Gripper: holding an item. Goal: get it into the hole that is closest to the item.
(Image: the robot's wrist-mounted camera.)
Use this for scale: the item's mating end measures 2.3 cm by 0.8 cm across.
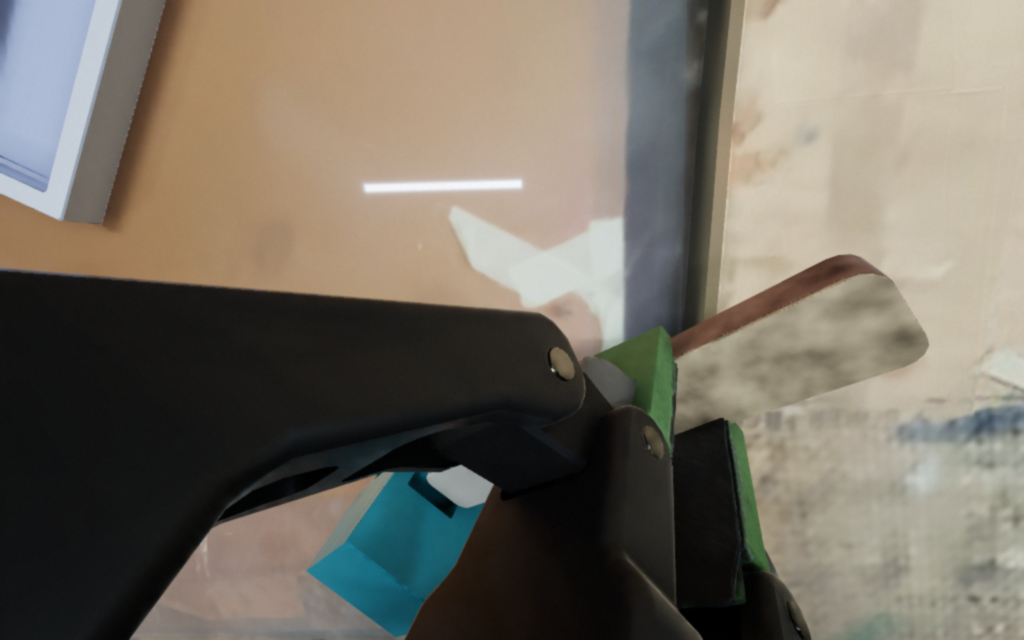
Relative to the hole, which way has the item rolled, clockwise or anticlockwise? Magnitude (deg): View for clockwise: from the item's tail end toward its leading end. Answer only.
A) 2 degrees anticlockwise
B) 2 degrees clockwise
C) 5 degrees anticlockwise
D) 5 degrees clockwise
C
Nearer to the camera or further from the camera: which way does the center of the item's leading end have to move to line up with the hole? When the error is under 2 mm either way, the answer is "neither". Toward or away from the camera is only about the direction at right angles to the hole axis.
neither
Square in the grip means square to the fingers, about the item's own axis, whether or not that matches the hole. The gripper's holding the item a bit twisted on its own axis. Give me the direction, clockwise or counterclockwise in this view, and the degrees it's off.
Counterclockwise, 12°
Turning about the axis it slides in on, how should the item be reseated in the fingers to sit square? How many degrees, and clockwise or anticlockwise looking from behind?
12 degrees clockwise
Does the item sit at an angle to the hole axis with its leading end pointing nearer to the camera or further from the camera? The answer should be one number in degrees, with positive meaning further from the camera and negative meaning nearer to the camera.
-1
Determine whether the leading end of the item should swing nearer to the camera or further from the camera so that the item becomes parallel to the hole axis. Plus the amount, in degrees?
1 degree further
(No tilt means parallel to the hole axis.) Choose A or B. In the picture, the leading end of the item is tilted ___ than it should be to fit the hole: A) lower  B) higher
B
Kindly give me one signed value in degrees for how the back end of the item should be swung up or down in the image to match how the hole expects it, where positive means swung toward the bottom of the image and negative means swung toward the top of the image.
-7°
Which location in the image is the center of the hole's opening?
[434, 492]
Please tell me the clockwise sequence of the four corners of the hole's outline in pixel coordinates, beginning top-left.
[418, 466], [460, 500], [451, 519], [407, 484]
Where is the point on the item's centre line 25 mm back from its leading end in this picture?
[484, 470]
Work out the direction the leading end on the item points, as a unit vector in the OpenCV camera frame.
[-0.67, 0.50, 0.55]
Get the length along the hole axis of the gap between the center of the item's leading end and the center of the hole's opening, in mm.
10
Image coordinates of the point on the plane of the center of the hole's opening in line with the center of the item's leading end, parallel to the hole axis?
[435, 493]
